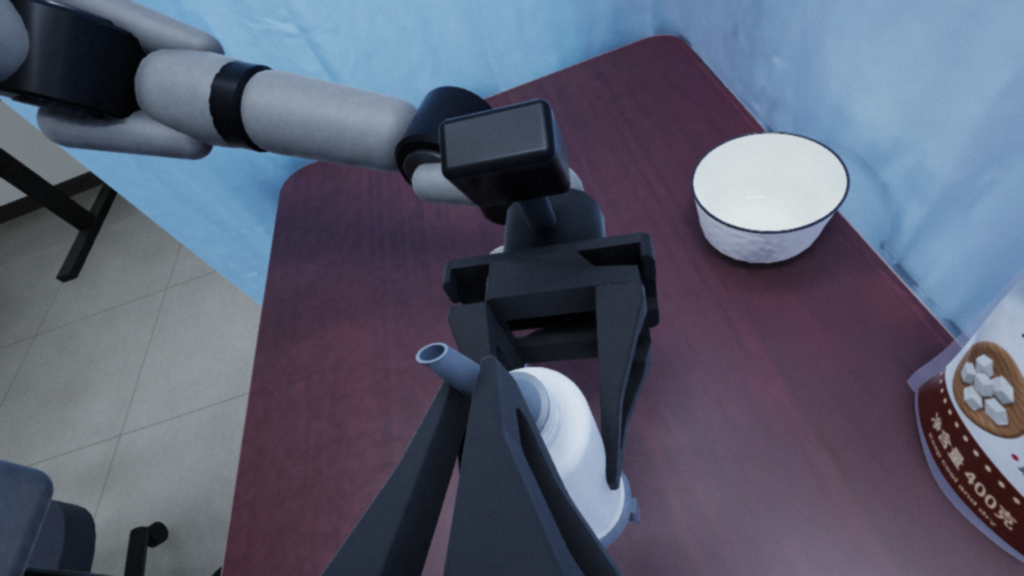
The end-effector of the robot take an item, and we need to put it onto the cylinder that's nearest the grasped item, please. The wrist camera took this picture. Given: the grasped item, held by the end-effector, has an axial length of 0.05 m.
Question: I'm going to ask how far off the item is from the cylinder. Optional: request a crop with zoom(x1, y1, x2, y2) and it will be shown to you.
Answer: zoom(360, 270, 590, 500)
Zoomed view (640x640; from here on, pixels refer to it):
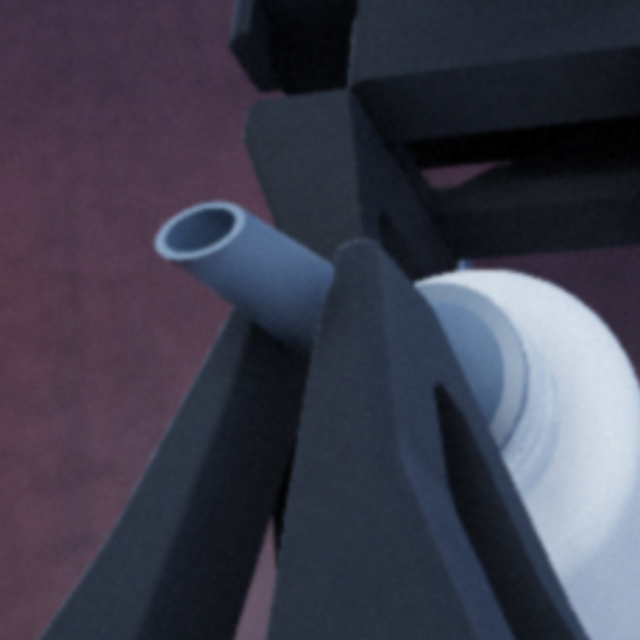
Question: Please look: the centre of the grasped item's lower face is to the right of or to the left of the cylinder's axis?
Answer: right
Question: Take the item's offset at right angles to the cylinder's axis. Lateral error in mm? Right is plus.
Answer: 1.8 mm
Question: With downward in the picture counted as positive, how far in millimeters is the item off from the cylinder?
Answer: +3.2 mm
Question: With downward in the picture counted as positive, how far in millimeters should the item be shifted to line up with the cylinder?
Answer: -3.2 mm
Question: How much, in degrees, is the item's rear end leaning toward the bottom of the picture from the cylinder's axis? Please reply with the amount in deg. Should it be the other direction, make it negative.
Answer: 5.0
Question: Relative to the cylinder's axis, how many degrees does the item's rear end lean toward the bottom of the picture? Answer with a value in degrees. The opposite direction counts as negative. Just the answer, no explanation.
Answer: 5.0
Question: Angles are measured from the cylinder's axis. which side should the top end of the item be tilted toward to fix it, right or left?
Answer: right
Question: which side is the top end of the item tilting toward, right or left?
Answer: left
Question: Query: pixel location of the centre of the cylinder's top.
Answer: (430, 381)
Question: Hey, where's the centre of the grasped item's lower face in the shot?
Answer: (429, 385)
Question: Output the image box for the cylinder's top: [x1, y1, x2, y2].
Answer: [327, 280, 538, 491]
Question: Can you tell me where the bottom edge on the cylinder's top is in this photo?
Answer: (430, 492)
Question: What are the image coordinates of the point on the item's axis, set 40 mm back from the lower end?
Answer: (245, 260)
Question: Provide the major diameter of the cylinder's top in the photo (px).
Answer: 222 px
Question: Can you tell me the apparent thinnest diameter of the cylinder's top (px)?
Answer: 199 px
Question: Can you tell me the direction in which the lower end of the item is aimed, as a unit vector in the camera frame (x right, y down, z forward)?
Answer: [0.40, 0.46, 0.79]
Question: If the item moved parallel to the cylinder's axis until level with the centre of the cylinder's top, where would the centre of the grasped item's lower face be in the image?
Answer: (445, 407)
